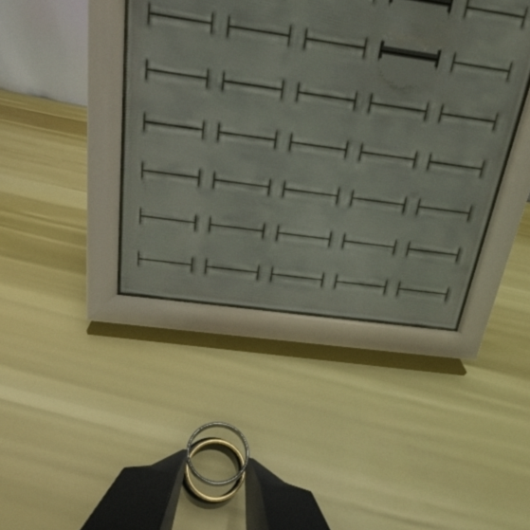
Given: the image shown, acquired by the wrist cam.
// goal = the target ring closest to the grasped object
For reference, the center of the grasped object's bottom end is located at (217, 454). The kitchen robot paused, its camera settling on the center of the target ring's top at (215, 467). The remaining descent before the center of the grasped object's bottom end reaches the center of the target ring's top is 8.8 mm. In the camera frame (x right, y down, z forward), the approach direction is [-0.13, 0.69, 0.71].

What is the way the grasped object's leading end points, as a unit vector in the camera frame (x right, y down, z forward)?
[-0.12, 0.68, 0.72]

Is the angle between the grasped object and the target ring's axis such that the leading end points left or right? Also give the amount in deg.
0.4 degrees right

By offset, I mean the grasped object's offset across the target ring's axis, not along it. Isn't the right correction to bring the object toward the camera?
Yes

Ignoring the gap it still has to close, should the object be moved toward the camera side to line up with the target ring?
Yes

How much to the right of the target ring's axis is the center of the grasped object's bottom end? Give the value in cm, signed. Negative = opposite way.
-0.04

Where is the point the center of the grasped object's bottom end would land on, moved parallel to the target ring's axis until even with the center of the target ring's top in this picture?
(215, 464)

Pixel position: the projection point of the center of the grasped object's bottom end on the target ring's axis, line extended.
(218, 457)
